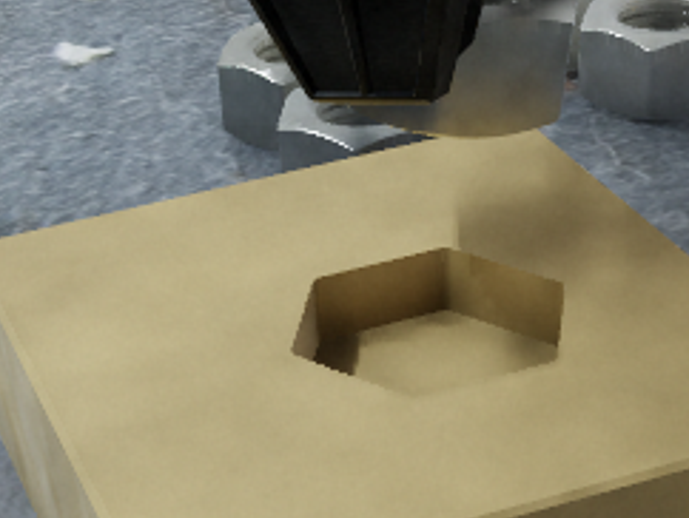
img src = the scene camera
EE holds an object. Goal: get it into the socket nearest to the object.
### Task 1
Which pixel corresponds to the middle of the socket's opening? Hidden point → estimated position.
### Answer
x=430, y=317
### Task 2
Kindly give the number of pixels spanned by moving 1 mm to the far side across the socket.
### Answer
4.9
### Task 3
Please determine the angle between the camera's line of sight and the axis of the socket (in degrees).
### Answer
60.2
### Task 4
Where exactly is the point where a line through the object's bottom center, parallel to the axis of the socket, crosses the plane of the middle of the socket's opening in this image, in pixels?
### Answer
x=452, y=234
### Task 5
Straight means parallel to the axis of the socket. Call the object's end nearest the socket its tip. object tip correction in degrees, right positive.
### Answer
7.7
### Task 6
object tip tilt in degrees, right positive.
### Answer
-7.7
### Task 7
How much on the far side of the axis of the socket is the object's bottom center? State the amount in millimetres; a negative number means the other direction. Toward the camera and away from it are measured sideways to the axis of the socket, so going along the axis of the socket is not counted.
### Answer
18
